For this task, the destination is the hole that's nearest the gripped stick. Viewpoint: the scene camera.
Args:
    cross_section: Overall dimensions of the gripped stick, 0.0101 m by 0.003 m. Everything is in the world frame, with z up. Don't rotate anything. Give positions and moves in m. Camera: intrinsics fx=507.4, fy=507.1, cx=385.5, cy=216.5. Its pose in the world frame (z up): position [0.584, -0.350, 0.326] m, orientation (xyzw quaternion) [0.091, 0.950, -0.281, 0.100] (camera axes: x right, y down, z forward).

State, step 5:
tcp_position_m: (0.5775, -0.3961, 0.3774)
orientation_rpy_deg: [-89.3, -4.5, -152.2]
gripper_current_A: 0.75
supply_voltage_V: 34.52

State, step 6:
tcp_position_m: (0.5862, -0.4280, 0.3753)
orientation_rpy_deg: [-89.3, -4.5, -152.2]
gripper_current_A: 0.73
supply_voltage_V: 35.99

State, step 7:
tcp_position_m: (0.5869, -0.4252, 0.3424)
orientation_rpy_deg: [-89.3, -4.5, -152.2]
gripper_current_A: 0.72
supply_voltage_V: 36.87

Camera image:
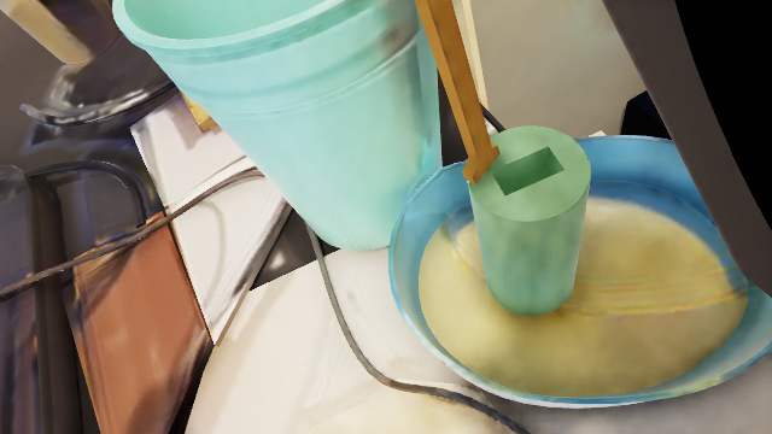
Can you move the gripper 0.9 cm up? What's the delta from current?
(0.0000, 0.0000, 0.0090)

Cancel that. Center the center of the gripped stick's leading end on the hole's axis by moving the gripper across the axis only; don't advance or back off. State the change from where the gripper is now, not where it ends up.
(-0.0096, 0.0022, 0.0000)

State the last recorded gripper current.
0.72 A
